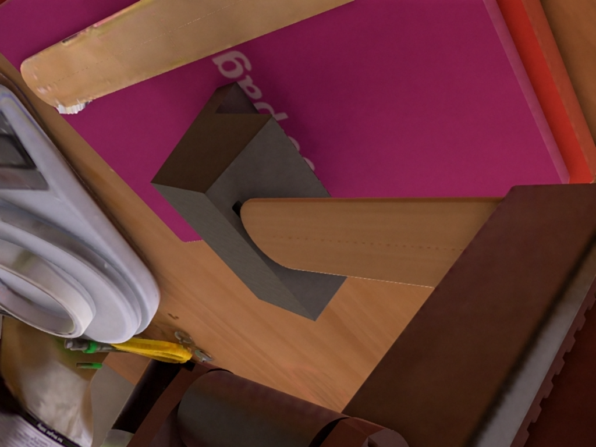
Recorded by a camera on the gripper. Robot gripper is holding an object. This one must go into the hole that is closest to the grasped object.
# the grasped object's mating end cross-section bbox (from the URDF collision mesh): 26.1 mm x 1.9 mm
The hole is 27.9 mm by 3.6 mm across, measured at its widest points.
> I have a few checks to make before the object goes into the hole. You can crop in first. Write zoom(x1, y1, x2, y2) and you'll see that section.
zoom(190, 77, 560, 447)
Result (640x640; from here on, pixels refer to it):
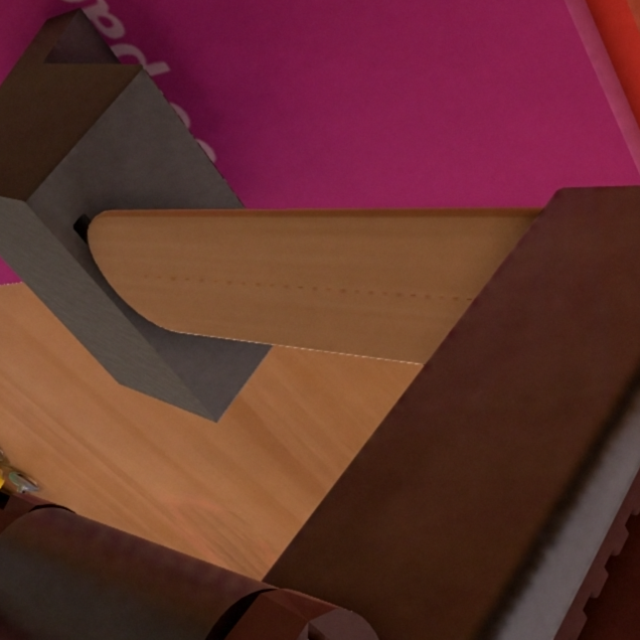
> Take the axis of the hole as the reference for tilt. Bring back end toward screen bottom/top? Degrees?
Toward screen bottom, 6°
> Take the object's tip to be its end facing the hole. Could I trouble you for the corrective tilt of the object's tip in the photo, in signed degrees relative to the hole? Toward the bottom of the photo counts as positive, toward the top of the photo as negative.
-6°
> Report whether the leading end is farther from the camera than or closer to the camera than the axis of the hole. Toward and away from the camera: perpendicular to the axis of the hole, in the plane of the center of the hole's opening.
closer
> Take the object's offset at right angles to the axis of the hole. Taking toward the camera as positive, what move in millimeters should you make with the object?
-5 mm
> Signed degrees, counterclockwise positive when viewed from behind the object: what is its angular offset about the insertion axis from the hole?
-10
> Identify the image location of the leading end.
(103, 269)
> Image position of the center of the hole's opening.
(120, 270)
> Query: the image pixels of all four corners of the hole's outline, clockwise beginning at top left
(83, 211), (166, 310), (155, 324), (71, 226)
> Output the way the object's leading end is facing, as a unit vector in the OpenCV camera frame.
[-0.63, -0.03, 0.77]
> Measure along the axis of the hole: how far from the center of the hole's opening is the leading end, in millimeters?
1 mm
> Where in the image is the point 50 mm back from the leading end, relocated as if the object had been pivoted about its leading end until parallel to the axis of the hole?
(296, 319)
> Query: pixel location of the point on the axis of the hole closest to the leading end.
(125, 271)
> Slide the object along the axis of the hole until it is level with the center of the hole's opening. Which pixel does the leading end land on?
(99, 268)
